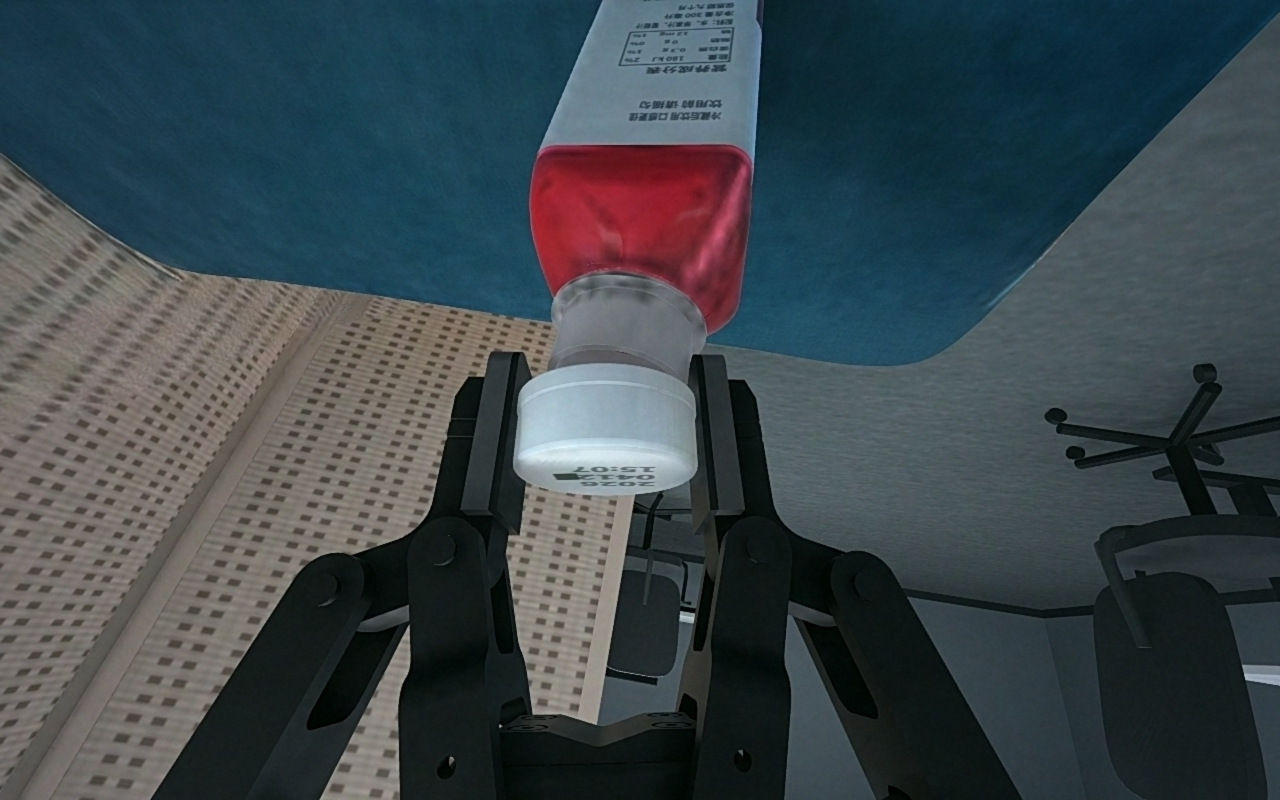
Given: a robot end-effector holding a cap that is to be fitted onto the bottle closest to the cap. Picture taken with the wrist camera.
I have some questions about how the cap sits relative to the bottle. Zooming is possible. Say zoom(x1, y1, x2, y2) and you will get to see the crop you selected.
zoom(500, 240, 790, 530)
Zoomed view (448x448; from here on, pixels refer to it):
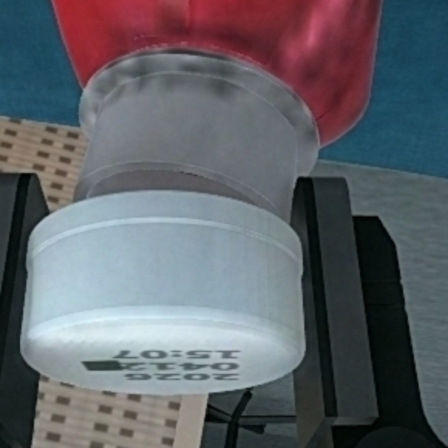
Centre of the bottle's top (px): (179, 225)
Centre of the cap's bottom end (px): (166, 254)
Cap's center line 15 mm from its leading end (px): (164, 351)
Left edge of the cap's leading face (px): (28, 247)
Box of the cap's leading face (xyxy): [29, 188, 301, 301]
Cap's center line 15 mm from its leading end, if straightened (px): (146, 348)
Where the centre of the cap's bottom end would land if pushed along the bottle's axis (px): (174, 219)
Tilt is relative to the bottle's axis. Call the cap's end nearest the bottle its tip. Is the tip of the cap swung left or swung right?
It's swung left.
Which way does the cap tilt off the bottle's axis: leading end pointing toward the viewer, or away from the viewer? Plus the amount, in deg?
Toward, 2 degrees
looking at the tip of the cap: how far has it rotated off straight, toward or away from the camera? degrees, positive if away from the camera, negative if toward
-2°
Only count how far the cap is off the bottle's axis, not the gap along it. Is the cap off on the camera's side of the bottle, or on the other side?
the camera's side
